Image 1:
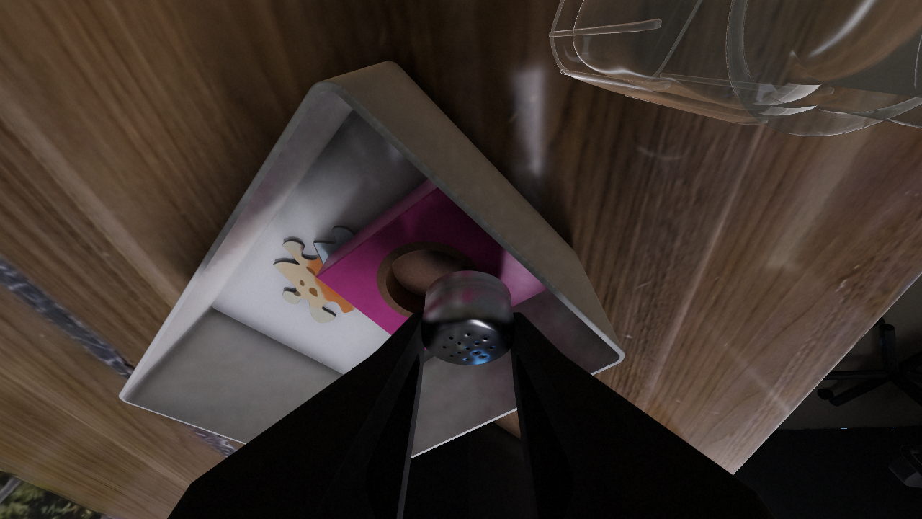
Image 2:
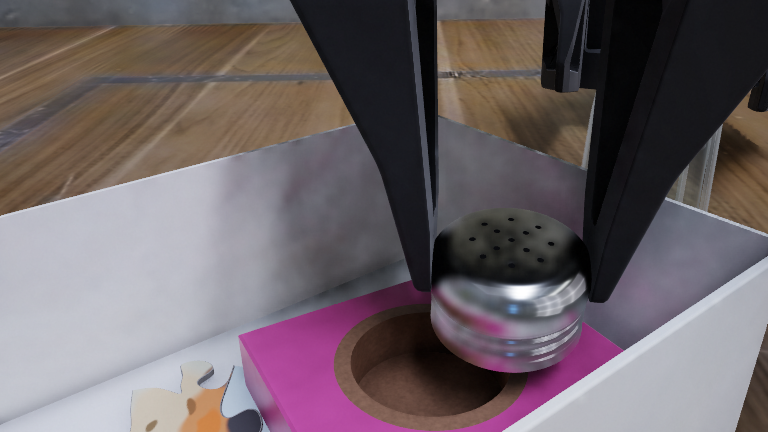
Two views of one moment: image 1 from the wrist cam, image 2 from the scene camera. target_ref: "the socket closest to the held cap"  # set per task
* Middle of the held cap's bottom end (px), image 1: [468, 300]
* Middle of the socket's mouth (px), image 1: [429, 285]
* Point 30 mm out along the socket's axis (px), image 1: [420, 341]
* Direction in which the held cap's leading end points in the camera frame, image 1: [0.02, -0.68, 0.73]
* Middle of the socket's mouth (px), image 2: [430, 358]
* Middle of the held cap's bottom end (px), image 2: [504, 316]
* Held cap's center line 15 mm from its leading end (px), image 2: [509, 264]
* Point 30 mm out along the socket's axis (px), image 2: [431, 246]
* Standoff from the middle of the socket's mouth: 11.5 mm
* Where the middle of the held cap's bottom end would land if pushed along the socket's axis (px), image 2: [501, 357]
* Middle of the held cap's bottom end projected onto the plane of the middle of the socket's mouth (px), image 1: [468, 281]

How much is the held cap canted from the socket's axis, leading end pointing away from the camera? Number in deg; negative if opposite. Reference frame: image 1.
-8

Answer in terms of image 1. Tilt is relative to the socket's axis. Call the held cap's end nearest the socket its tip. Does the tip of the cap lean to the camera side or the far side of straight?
It leans to the camera side, by 8°.

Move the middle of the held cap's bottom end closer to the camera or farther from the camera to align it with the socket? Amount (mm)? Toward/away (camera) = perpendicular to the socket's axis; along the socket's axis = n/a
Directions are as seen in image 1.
4.0 mm farther

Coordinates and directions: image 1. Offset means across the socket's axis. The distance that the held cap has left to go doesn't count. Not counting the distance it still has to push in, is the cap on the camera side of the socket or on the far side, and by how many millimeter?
On the camera side, 4.0 mm.

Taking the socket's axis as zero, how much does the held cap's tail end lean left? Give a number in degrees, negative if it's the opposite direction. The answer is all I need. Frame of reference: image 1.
-1

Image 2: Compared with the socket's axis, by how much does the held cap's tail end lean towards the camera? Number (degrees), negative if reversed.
8
